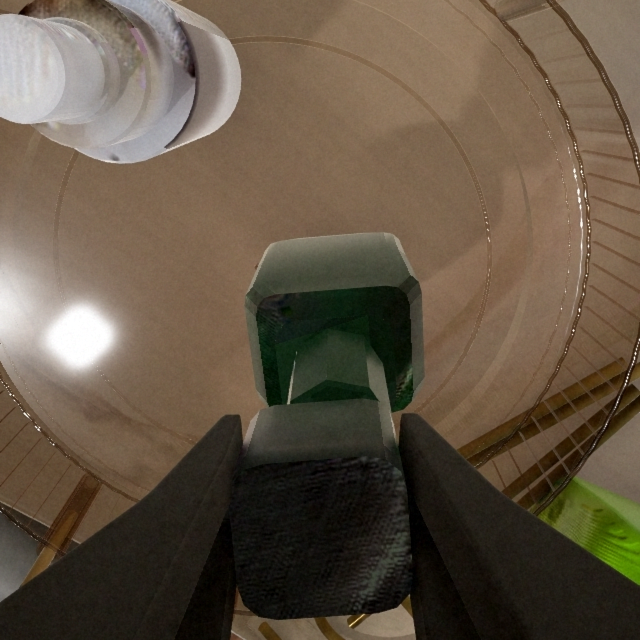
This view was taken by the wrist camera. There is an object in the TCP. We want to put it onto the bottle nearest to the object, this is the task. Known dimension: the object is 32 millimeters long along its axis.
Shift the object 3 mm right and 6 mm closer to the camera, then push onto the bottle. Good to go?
Not yet. Swing the object's tail end 14 degrees farther from the camera, pivoting on its leading end. Then make that move, and guide it straight on.

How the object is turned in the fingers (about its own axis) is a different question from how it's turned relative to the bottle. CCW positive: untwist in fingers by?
-5°

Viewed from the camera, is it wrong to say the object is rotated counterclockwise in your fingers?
No
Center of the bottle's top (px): (337,429)
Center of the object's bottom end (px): (324,469)
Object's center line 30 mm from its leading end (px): (321,533)
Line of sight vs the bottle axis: 30 degrees
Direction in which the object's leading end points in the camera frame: [0.02, -0.11, 0.99]
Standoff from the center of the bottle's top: 7 mm
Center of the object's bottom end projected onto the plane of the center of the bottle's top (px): (324,452)
